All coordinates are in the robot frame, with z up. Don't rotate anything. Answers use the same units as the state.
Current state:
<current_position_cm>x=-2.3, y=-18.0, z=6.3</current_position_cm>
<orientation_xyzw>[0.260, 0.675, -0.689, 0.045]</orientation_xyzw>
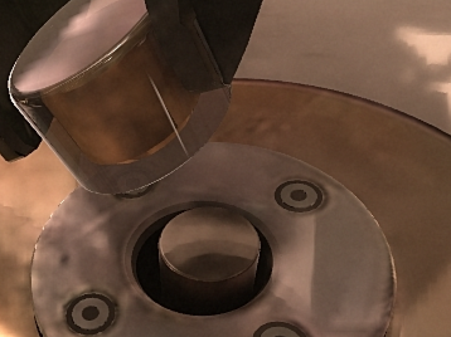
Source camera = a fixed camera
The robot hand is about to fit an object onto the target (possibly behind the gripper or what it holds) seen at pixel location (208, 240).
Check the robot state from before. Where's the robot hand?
x=-2.3, y=-18.0, z=6.3
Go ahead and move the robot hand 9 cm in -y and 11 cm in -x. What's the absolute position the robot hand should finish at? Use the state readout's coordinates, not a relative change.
x=-13.3, y=-27.0, z=6.3
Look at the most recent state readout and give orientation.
[0.260, 0.675, -0.689, 0.045]
